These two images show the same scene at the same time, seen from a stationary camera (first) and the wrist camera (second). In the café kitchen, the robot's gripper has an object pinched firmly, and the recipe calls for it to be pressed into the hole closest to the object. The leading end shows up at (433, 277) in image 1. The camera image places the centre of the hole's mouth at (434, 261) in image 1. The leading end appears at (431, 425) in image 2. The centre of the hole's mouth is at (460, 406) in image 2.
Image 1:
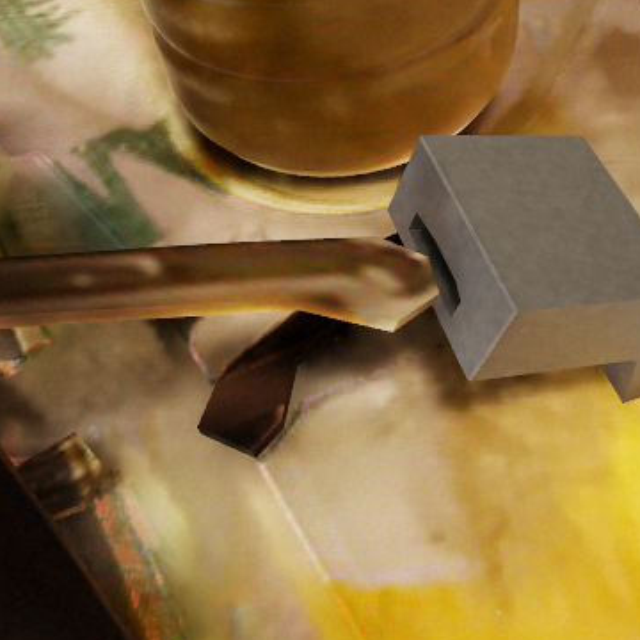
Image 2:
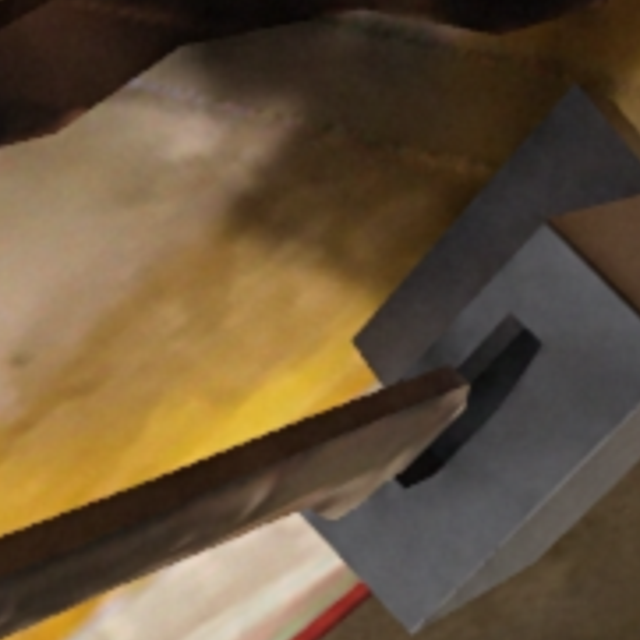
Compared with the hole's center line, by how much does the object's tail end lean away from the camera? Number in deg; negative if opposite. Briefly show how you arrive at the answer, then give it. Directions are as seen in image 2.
If it were straight, the object would be seen about 24° from end-on
It's seen about 24° from end-on
Its tail end leans 24 - 24 = 0°
Answer: 0
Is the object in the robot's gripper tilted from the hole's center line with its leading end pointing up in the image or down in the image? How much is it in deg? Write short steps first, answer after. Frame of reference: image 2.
Leading end at (431, 425)
50 mm back along its center line: (171, 538)
If it were straight, that would be at (172, 532)
The difference has a component of 4.6 px down in the image
At about 13.51 px/mm, that's 4.6 / 13.51 = 0.3 mm
Its tail end leans asin(0.3 / 50) = 0° that way
Answer: 0°
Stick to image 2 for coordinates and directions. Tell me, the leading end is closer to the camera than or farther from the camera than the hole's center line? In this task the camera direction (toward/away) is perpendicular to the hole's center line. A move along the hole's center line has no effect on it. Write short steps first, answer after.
Image 2: leading end at (431, 425), hole at (460, 406)
Image 1: leading end at (433, 277), hole at (434, 261)
Let g be the gap along the axis, d the offset away from image 2's camera, and s the offset downward in image 2
s ≈ 0.6 mm
In image 2 it looks 3.0 mm out along the axis: 0.4 g + 0.92 d = 3.0
In image 1 it looks 0.3 mm out along the axis: 0.86 g - 0.14 d - 0.48 s = 0.3
Solving: g = 1.1 mm, d = 2.8 mm
Answer: farther
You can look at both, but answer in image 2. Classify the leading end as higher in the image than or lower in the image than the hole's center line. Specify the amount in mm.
lower, 0.6 mm
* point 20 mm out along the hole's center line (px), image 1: (320, 268)
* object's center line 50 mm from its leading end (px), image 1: (115, 301)
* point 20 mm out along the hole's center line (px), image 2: (371, 443)
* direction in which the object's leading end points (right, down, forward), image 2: [0.53, -0.22, 0.82]
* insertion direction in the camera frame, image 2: [0.53, -0.21, 0.82]
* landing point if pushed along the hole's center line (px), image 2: (436, 423)
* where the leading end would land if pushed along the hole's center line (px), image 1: (439, 276)
